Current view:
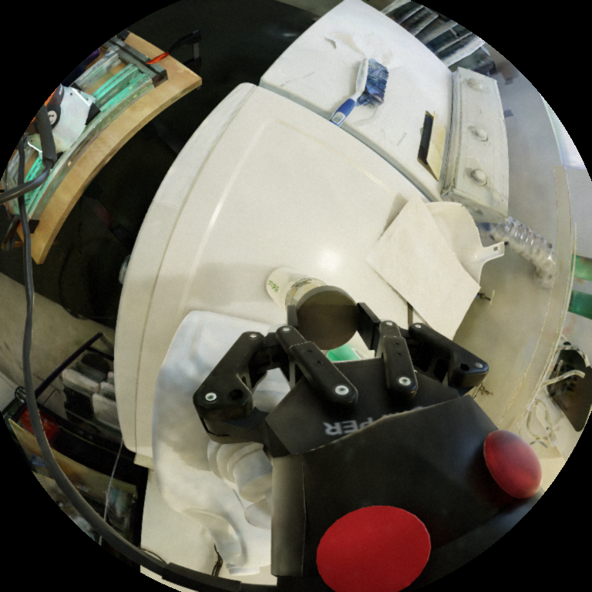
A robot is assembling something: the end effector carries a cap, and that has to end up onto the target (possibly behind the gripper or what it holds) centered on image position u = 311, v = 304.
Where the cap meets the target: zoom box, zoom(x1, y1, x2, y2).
zoom(250, 260, 360, 370)
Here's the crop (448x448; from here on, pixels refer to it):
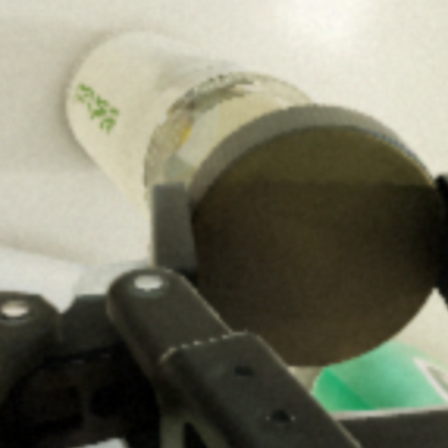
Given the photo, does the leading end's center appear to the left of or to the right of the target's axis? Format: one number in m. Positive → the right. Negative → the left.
0.0014
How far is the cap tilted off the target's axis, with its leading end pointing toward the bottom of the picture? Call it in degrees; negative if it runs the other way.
-6
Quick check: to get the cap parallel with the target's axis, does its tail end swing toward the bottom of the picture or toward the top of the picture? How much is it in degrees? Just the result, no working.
6° up
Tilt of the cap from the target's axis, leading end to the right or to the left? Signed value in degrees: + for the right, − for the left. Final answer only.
13
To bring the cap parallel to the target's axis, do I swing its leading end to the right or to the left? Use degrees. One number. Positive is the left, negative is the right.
13
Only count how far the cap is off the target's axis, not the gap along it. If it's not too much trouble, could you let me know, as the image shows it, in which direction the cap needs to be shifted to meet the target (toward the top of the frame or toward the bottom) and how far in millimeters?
Toward the top of the frame, 3.0 mm
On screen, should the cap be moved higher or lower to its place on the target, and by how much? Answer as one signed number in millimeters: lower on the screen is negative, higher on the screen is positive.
+3.0 mm
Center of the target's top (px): (252, 179)
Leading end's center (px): (307, 227)
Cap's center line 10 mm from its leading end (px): (317, 249)
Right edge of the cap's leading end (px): (428, 225)
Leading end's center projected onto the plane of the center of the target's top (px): (257, 192)
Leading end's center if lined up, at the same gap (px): (301, 213)
